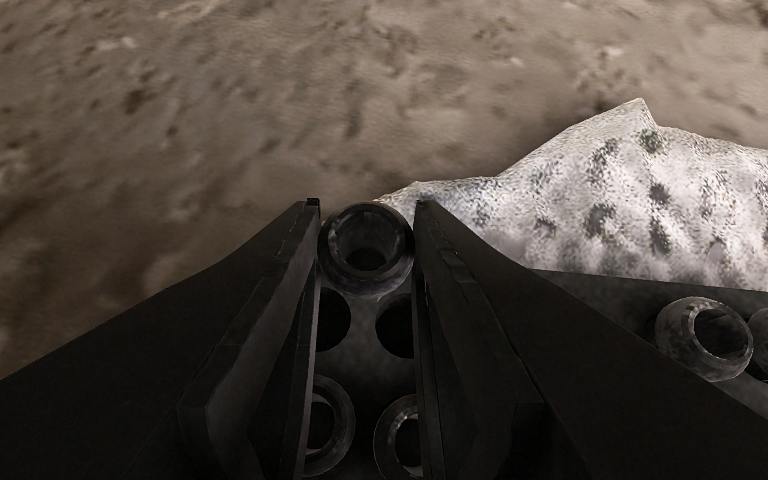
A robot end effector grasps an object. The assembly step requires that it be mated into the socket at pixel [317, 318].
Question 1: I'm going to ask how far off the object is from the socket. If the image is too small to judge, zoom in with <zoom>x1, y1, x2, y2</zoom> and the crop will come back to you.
<zoom>210, 150, 460, 400</zoom>
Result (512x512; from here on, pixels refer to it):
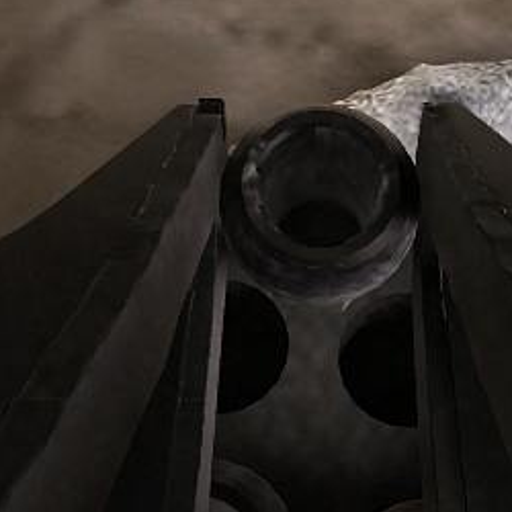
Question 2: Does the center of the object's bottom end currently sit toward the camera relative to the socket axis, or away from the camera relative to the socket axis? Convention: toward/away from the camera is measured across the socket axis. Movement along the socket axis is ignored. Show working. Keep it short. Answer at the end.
Leading end at (317, 251), socket at (220, 345)
Gap along the axis ≈ 9.7 mm
Pushed straight in, it lands at (316, 275)
Its miss has a component of 57.5 px away from the camera
Scale that way ≈ 6.96 px/mm
Offset = 57.5 / 6.96 = 8.3 mm
Final answer: away
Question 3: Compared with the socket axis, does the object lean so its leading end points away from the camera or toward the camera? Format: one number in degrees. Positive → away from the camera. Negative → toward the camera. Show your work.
Leading end at (317, 251)
20 mm back along its center line: (320, 206)
If it were straight, that would be at (321, 188)
The difference has a component of 18.2 px toward the camera
At about 8.3 px/mm, that's 18.2 / 8.3 = 2.2 mm
Its tail end leans asin(2.2 / 20) = 6° that way, so its leading end points away from the camera
Final answer: 6
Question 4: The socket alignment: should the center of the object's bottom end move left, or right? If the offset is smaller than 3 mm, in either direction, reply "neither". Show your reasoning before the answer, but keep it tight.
Leading end at (317, 251), socket at (220, 345)
Gap along the axis ≈ 9.7 mm
Pushed straight in, it lands at (316, 275)
Its miss has a component of 102.5 px right
Scale that way ≈ 7.26 px/mm
Offset = 102.5 / 7.26 = 14.1 mm
Final answer: left
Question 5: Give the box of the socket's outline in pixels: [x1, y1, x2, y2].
[151, 280, 288, 413]
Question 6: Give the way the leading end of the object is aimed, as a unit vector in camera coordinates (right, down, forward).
[-0.05, 0.32, 0.95]
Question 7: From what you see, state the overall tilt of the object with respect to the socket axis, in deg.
6°
